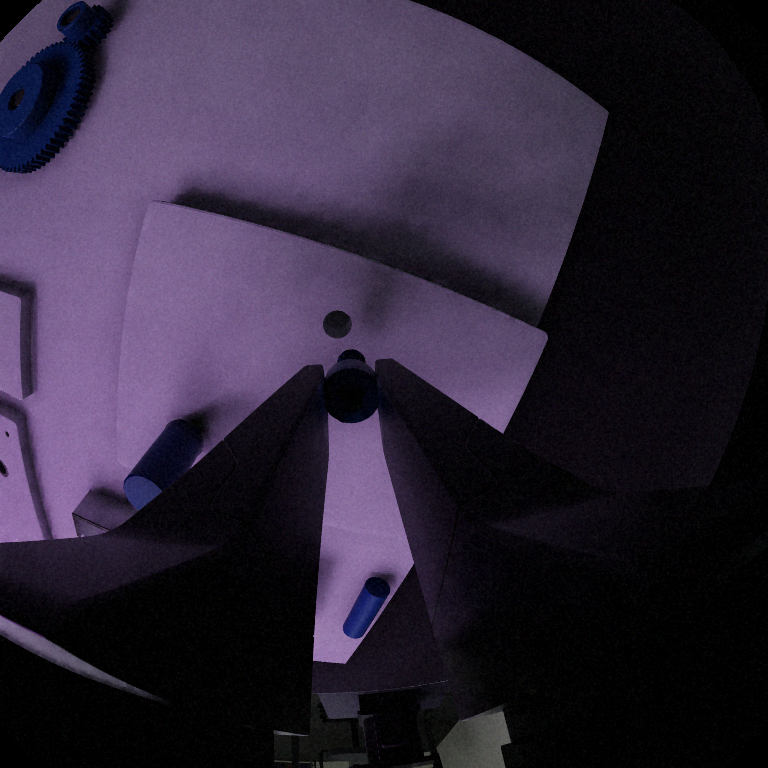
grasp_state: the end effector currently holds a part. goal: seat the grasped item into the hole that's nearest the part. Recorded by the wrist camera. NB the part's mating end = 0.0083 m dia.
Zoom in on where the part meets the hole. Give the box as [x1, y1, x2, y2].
[280, 280, 420, 420]
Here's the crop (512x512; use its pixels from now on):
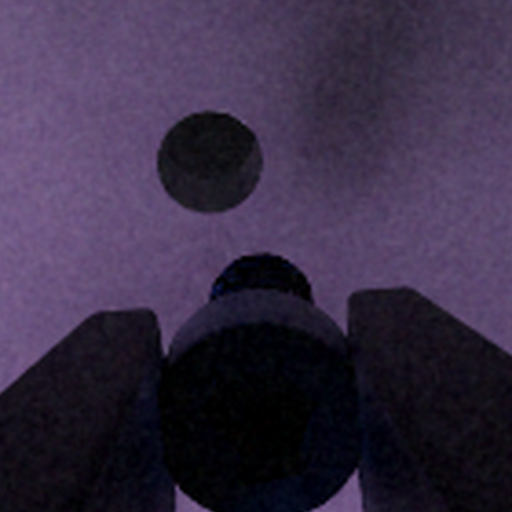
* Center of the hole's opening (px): (210, 162)
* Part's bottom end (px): (261, 302)
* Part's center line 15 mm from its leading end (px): (258, 357)
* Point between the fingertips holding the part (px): (239, 377)
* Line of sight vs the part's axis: 15 degrees
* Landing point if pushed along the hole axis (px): (254, 258)
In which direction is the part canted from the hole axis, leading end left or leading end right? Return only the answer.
Right
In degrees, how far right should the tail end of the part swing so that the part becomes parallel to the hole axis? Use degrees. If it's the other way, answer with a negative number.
+3
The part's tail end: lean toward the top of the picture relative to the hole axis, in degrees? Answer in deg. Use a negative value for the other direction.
+3
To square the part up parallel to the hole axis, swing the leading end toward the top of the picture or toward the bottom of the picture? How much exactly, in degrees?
3 degrees up
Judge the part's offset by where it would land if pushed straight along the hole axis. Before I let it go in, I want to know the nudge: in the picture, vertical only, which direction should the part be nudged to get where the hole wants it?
Up
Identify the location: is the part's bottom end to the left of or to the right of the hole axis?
Right
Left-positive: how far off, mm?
-3.7 mm
